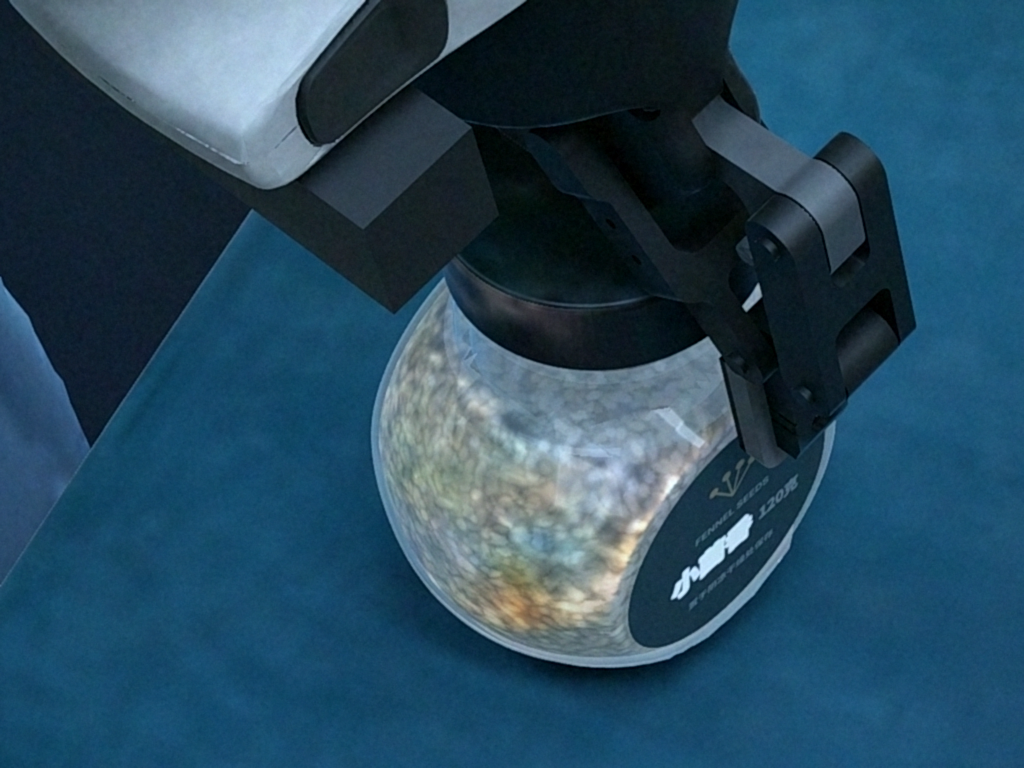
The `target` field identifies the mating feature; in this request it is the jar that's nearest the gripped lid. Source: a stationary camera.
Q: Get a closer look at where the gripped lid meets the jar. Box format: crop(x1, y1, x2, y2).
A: crop(380, 0, 950, 570)
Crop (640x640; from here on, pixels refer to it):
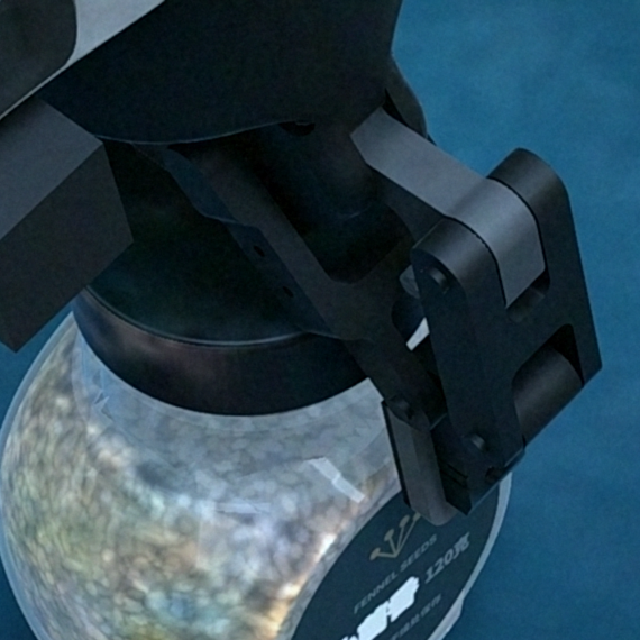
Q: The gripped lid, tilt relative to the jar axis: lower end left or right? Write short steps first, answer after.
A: Lower end at [254, 266]
10 mm back along its center line: [248, 231]
If it were straight, that would be at [253, 231]
The difference has a component of 5.3 px left
At about 5.78 px/mm, that's 5.3 / 5.78 = 0.9 mm
Its tail end leans asin(0.9 / 10) = 5° that way, so its lower end points right
So: Right
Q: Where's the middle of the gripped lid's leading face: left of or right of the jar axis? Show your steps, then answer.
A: Lower end at [254, 266], jar at [250, 292]
Gap along the axis ≈ 5.7 mm
Pushed straight on, it lands at [254, 287]
Its miss has a component of 4.8 px right
Scale that way ≈ 5.69 px/mm
Offset = 4.8 / 5.69 = 0.8 mm
So: Right
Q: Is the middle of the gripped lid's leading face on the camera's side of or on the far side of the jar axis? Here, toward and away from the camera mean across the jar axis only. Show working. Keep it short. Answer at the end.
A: Lower end at [254, 266], jar at [250, 292]
Gap along the axis ≈ 5.7 mm
Pushed straight on, it lands at [254, 287]
Its miss has a component of 5.2 px away from the camera
Scale that way ≈ 4.49 px/mm
Offset = 5.2 / 4.49 = 1.2 mm
So: Far side
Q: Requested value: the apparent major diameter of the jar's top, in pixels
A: 345 px
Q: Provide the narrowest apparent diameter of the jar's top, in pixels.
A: 271 px
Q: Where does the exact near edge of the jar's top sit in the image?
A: [252, 432]
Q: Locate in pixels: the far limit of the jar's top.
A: [247, 158]
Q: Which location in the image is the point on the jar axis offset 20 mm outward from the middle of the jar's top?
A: [248, 220]
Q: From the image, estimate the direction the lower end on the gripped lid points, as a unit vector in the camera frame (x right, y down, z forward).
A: [0.12, 0.59, 0.80]
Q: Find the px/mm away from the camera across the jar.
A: 4.5
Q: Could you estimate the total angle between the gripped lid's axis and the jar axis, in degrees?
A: 5 degrees
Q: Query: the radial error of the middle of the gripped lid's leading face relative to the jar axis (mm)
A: 1.4 mm
